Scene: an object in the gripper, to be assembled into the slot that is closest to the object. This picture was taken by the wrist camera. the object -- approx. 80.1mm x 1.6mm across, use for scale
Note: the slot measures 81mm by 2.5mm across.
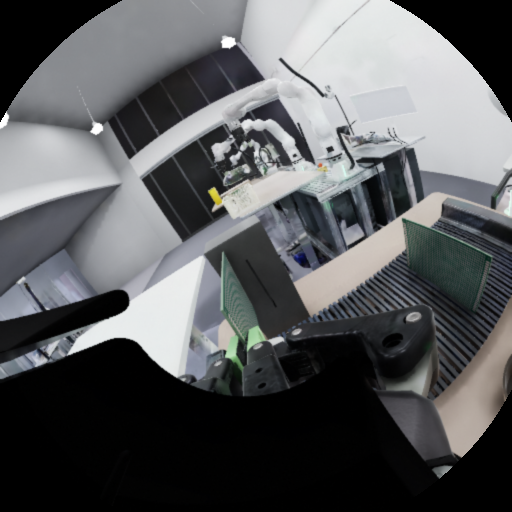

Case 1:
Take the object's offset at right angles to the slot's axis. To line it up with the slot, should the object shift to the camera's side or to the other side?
the other side
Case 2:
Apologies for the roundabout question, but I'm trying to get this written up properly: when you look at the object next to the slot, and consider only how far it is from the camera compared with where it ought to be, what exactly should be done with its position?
Move it farther from the camera
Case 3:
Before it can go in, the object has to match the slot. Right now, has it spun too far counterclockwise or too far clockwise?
clockwise
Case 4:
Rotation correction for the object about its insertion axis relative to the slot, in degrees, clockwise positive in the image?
-5
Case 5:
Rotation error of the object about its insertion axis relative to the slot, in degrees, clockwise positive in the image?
+5
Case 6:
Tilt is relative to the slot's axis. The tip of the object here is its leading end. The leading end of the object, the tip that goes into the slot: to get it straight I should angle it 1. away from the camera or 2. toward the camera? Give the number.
2
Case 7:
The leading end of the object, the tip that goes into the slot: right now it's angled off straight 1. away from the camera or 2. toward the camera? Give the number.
1
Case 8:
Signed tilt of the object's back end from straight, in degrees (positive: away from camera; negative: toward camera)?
-7°
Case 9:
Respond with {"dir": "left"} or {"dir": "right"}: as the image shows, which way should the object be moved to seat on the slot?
{"dir": "right"}
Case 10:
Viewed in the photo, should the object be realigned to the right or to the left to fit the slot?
Right
